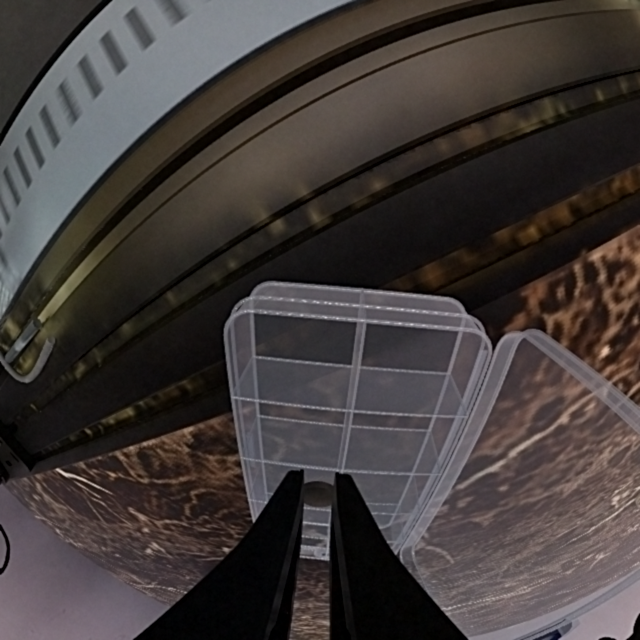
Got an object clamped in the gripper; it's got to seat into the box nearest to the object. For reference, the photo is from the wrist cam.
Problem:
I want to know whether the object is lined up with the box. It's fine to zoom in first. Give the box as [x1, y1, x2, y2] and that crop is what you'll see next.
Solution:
[130, 320, 450, 640]
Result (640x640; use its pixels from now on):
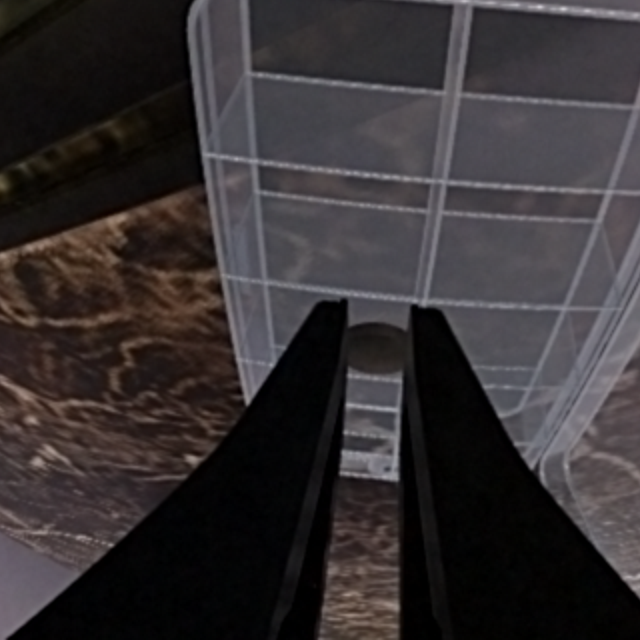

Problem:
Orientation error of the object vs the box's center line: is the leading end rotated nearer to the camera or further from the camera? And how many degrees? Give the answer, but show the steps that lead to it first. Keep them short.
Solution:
If it were straight, the object would be seen about 56° from end-on
It's seen about 56° from end-on
Its rear end leans 56 - 56 = 0°
So: 0°

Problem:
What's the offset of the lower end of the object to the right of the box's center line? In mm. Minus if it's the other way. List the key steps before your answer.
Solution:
Leading end at [377, 337], box at [322, 335]
Gap along the axis ≈ 0.7 mm
Pushed straight in, it lands at [378, 333]
Its miss has a component of 54.4 px to the right
Scale that way ≈ 6.22 px/mm
Offset = 54.4 / 6.22 = 8.7 mm
So: 8.7

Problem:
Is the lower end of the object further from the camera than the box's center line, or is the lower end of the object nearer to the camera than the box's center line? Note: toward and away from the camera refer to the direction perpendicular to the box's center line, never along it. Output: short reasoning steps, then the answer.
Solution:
Leading end at [377, 337], box at [322, 335]
Gap along the axis ≈ 0.7 mm
Pushed straight in, it lands at [378, 333]
Its miss has a component of 9.9 px nearer to the camera
Scale that way ≈ 3.34 px/mm
Offset = 9.9 / 3.34 = 3.0 mm
So: Nearer

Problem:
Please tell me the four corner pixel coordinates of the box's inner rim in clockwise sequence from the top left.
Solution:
[225, 277], [422, 302], [408, 381], [240, 358]

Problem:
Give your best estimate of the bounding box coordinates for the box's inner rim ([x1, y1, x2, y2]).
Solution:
[225, 277, 422, 381]

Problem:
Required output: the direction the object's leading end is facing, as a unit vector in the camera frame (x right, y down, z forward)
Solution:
[0.07, -0.44, 0.89]
